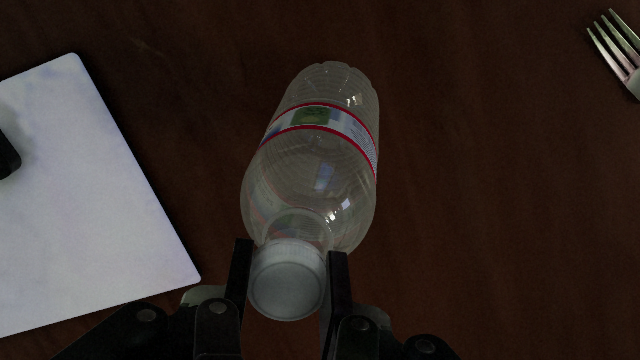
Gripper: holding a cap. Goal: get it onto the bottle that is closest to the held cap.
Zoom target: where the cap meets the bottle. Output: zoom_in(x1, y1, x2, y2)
zoom_in(210, 160, 360, 310)
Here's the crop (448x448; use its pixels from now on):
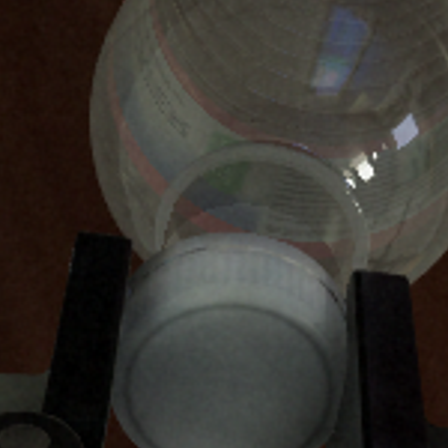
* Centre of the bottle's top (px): (249,285)
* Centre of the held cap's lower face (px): (231,332)
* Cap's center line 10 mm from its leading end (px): (229,382)
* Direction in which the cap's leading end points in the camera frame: [-0.03, -0.43, 0.90]
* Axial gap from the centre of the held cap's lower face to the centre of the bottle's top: 16.8 mm
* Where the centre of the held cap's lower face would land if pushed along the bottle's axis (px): (250,258)
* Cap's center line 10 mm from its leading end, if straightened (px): (218,381)
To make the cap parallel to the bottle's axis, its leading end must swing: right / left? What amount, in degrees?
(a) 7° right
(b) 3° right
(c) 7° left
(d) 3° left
a
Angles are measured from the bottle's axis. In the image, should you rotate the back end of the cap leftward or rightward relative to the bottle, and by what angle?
Leftward, 7°
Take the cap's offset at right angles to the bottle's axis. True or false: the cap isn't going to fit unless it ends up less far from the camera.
False
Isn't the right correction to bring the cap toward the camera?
No
